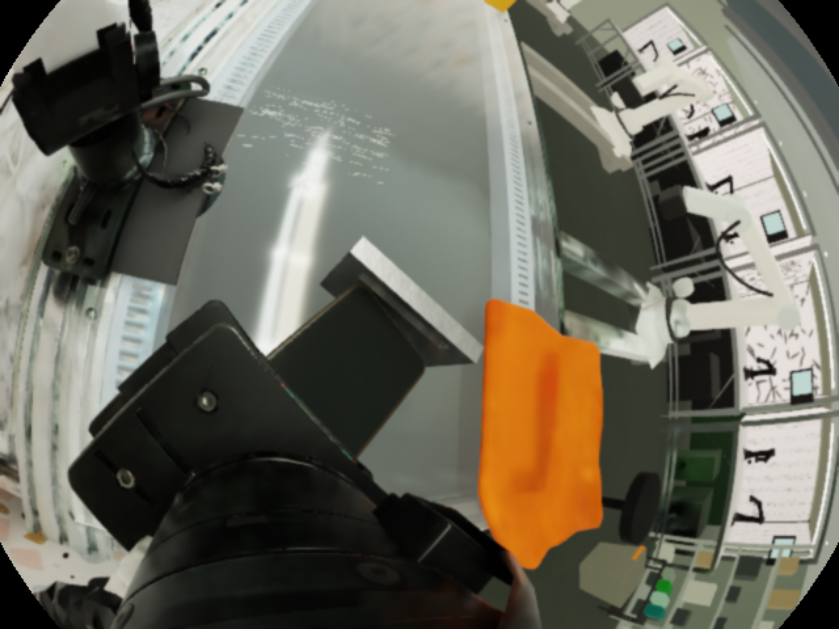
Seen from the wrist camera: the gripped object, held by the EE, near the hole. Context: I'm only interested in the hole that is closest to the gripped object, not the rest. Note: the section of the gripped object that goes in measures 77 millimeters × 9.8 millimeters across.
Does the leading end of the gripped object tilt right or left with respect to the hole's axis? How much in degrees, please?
Right, 8 degrees

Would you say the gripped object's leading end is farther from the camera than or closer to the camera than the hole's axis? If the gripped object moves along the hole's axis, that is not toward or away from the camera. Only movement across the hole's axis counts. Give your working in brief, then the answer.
Leading end at [393, 325], hole at [404, 313]
Gap along the axis ≈ 6.9 mm
Pushed straight in, it lands at [398, 317]
Its miss has a component of 7.0 px farther from the camera
Scale that way ≈ 0.61 px/mm
Offset = 7.0 / 0.61 = 11.5 mm
=> Farther

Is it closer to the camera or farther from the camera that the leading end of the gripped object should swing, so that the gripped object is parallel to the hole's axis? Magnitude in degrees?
Closer, 15 degrees
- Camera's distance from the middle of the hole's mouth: 21.8 cm
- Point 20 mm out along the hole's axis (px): [388, 336]
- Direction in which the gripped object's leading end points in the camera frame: [0.51, -0.55, 0.66]
